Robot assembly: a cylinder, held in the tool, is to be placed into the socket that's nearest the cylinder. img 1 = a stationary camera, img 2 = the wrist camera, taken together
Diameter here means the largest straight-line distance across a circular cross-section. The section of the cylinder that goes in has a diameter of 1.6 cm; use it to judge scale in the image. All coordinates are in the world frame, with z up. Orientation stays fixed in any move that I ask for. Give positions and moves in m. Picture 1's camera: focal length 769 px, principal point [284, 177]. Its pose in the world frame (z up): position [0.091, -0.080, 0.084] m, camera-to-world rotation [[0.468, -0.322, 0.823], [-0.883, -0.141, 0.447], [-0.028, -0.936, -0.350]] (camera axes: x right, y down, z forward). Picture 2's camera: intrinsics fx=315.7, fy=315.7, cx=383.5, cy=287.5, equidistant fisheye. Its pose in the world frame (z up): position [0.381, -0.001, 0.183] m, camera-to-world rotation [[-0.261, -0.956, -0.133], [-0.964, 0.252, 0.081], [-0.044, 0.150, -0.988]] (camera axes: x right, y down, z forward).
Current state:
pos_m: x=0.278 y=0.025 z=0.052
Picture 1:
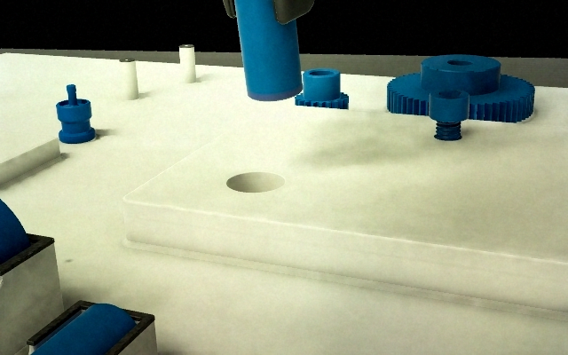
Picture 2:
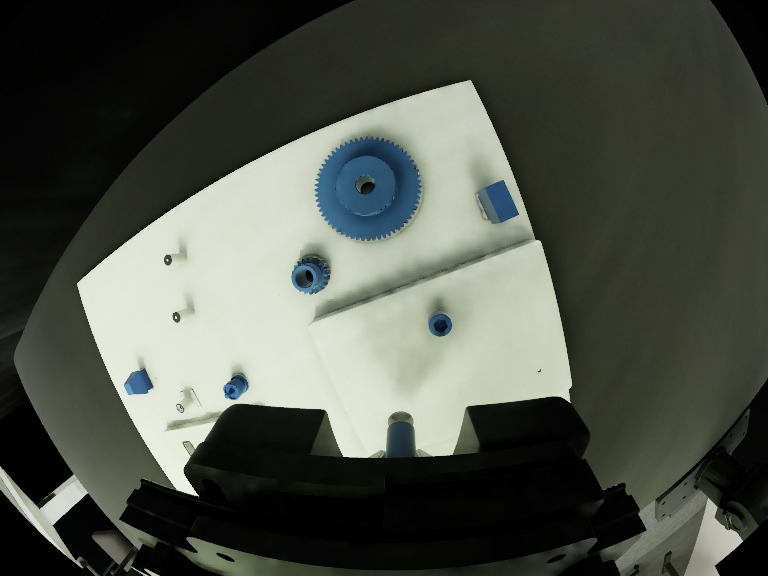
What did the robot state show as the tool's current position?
x=0.278 y=0.025 z=0.052

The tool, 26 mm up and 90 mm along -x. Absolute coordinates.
x=0.188 y=0.025 z=0.078
